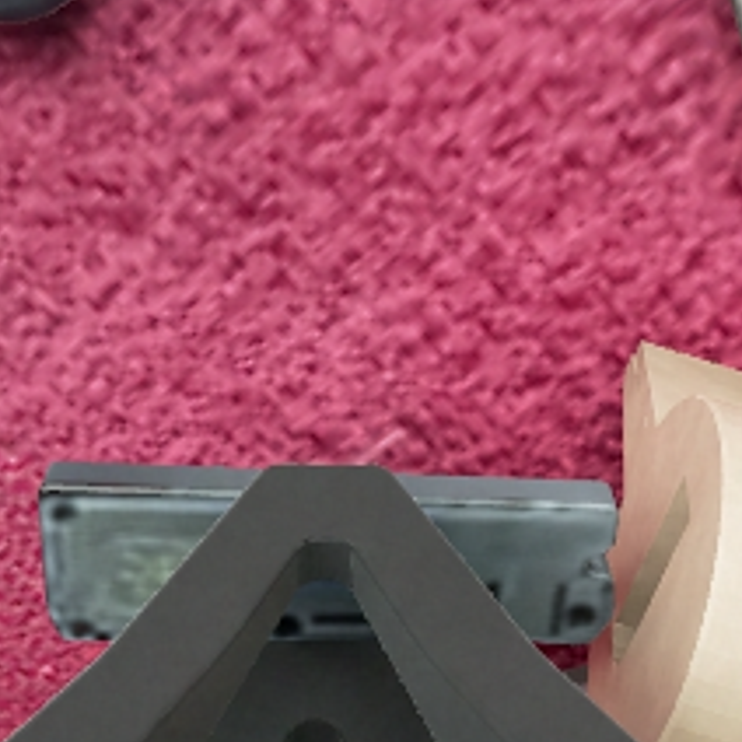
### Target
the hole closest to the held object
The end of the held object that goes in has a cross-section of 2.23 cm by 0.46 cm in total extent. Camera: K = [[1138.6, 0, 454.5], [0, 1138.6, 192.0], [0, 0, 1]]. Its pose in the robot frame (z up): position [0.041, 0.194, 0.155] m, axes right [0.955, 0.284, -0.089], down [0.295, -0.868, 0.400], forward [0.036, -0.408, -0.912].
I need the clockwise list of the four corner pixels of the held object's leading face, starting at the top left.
(623, 490), (632, 515), (610, 638), (602, 611)

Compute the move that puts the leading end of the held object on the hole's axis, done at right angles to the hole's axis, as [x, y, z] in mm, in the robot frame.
[0.0, -0.4, -0.1]

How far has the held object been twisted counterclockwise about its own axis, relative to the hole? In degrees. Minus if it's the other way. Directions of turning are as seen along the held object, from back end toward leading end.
+2

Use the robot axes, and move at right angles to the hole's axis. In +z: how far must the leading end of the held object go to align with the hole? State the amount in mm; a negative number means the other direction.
0

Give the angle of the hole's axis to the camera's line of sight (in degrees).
74 degrees

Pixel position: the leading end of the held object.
(616, 565)

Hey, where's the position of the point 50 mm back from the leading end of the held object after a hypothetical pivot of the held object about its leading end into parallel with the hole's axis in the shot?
(213, 445)

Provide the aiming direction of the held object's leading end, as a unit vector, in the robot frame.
[0.97, 0.20, -0.16]

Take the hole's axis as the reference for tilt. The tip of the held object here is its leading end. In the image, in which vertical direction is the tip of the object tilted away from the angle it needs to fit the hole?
Up

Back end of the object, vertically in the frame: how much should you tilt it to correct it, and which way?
15°, up

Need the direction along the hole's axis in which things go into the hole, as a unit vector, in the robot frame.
[1.00, 0.00, 0.00]

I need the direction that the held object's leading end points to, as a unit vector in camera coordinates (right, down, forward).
[0.99, 0.05, 0.10]

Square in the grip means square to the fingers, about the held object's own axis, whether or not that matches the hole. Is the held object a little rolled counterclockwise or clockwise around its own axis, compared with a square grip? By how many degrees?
Counterclockwise, 4 degrees

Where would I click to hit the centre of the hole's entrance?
(648, 577)
